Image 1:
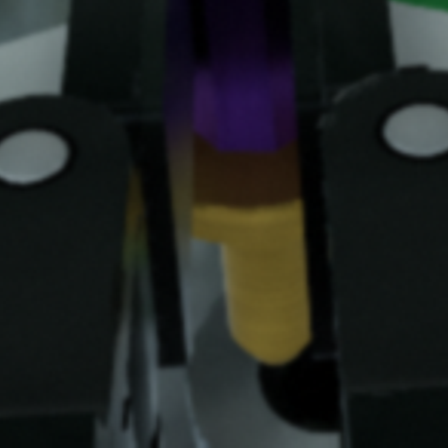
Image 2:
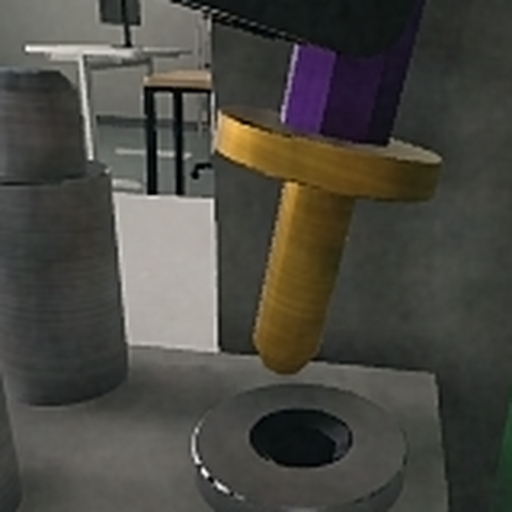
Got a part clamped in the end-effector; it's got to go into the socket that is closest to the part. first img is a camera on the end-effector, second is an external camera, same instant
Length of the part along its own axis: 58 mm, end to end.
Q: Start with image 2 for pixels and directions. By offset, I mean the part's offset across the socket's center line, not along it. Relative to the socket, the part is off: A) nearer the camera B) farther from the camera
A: B
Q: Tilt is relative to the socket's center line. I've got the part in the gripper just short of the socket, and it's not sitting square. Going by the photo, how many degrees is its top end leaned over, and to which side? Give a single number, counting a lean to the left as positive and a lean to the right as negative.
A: -10°
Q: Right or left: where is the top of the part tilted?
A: right
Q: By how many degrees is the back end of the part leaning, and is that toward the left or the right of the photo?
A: 10°, toward the right.
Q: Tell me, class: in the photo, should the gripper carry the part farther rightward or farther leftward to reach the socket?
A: It should carry it farther rightward.
